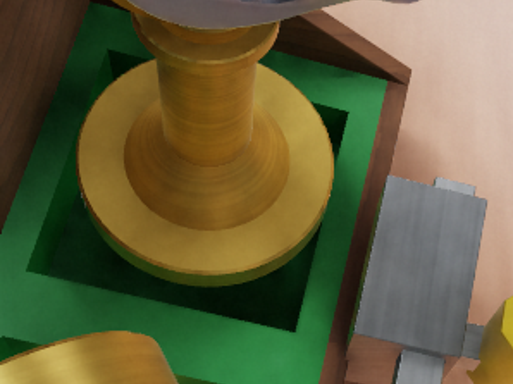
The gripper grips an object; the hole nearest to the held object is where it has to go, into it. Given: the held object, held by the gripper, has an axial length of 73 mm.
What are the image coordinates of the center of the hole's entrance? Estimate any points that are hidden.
[198, 186]
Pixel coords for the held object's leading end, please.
[208, 174]
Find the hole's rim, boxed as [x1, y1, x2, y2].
[23, 47, 350, 334]
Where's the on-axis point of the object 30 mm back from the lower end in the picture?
[207, 71]
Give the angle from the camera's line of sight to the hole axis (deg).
27°
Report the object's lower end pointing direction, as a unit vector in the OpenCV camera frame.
[-0.22, 0.34, 0.91]
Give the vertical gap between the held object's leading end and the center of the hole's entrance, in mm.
4.2 mm
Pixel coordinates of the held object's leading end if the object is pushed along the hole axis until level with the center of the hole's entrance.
[209, 186]
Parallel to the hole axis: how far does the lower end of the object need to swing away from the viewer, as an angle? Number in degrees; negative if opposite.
0
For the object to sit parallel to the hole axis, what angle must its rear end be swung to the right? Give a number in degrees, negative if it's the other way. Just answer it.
-1
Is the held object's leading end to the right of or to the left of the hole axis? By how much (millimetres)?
Right, 1.8 mm
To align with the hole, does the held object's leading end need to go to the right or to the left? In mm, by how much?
Left, 1.8 mm
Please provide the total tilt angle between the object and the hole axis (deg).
1°
